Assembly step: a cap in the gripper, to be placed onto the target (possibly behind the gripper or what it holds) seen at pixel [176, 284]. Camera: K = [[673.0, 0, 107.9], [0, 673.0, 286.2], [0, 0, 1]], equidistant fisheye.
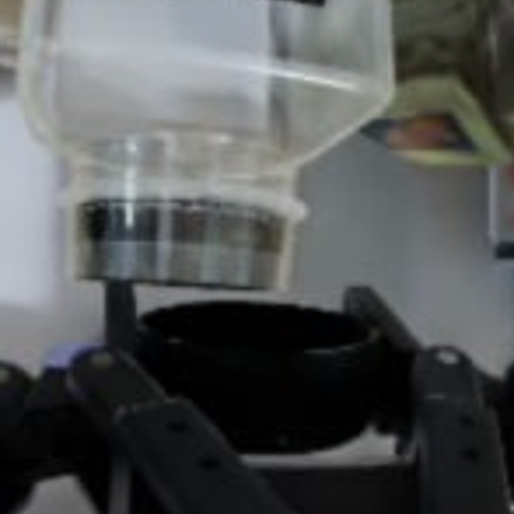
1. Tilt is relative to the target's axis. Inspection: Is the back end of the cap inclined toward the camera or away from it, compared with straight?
The back end is inclined 10° away from the camera.
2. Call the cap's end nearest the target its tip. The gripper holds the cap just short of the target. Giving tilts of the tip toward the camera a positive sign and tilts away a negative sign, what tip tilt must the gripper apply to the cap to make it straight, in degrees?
-10°
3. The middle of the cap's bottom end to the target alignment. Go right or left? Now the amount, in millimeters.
18.3 mm left
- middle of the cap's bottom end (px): x=257, y=322
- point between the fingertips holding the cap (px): x=237, y=310
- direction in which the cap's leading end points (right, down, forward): [0.01, -0.99, -0.16]
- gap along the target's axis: 7.2 mm
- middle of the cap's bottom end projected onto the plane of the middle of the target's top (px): x=259, y=289
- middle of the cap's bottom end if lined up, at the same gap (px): x=174, y=317
